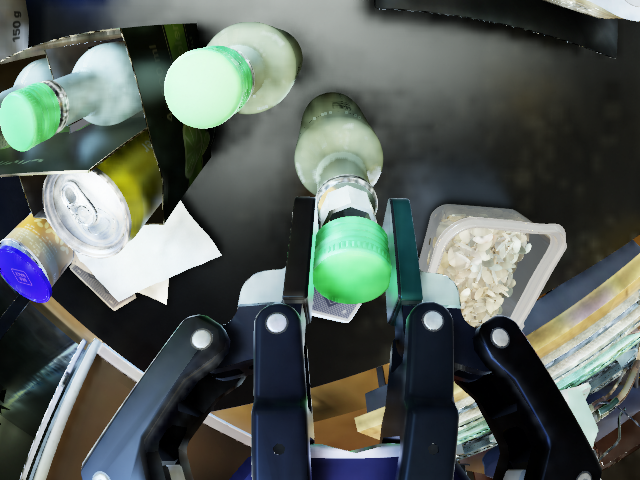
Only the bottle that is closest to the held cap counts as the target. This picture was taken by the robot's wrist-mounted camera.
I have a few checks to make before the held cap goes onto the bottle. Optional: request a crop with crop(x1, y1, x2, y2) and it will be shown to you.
crop(280, 180, 410, 310)
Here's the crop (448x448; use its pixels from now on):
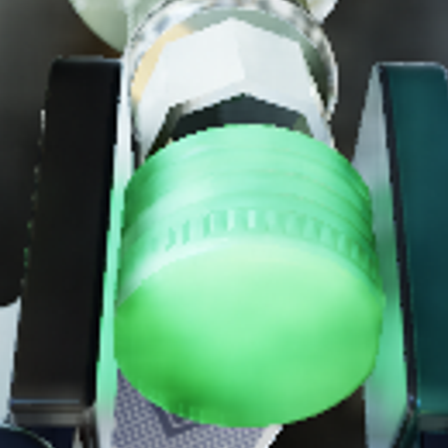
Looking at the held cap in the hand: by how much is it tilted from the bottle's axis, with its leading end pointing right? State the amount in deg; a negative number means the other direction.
3.8
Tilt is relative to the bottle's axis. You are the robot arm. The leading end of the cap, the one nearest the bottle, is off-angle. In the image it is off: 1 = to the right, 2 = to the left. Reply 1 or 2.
1
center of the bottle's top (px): (240, 167)
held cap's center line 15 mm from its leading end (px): (249, 330)
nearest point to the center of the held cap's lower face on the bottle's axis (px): (245, 204)
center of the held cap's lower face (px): (244, 219)
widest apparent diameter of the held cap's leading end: 255 px
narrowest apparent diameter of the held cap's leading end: 192 px
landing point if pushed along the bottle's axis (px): (239, 182)
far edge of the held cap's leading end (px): (258, 308)
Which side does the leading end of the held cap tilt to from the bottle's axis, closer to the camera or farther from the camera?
closer
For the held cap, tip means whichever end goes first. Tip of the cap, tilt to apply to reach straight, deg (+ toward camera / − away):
-5.2°
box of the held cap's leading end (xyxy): [116, 115, 371, 308]
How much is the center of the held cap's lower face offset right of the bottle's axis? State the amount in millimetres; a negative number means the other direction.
-0.3
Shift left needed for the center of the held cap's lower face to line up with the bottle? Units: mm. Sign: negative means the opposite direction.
-0.3
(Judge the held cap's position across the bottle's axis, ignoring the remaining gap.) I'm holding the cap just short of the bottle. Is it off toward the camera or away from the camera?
It's off away from the camera.
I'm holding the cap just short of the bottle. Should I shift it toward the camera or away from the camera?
I should shift it toward the camera.
